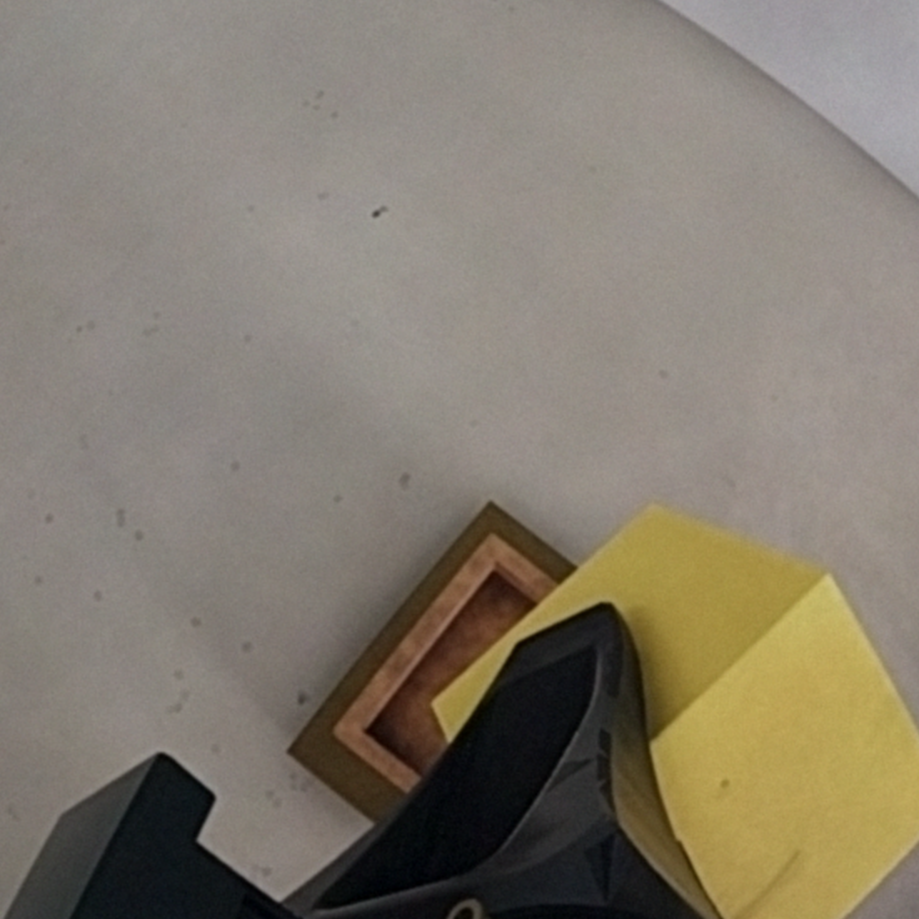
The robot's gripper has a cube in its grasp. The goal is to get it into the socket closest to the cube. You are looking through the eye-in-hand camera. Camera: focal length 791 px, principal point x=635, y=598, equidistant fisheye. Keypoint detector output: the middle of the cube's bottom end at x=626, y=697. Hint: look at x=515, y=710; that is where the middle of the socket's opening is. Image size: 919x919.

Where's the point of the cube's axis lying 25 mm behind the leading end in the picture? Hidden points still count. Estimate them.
x=678, y=747
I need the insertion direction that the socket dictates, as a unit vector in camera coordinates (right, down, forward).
[-0.23, 0.22, 0.95]
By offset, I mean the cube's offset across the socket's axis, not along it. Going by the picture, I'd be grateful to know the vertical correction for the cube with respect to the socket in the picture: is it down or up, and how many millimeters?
Up, 1.2 mm
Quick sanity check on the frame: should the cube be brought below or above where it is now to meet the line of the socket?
Above
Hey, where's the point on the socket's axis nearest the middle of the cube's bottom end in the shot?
x=536, y=689
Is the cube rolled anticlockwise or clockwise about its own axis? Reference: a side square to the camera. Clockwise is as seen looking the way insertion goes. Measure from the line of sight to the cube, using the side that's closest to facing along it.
Clockwise
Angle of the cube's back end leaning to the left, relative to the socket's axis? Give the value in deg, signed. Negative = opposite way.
-12
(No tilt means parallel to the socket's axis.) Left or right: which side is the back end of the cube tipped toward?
Right
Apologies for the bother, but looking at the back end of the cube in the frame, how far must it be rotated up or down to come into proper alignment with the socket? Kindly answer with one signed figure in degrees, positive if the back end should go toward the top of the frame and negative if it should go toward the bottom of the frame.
+28°
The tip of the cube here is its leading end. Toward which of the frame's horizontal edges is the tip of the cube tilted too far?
Toward the top edge
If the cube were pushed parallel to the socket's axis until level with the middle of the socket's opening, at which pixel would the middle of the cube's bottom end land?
x=585, y=717
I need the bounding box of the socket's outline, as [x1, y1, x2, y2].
[359, 559, 665, 865]
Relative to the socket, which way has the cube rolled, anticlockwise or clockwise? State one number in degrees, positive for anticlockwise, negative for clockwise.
-8
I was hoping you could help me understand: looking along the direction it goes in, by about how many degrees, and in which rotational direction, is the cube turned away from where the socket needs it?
8° clockwise
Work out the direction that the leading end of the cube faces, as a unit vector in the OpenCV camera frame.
[-0.40, -0.27, 0.88]
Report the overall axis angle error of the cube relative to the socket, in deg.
30
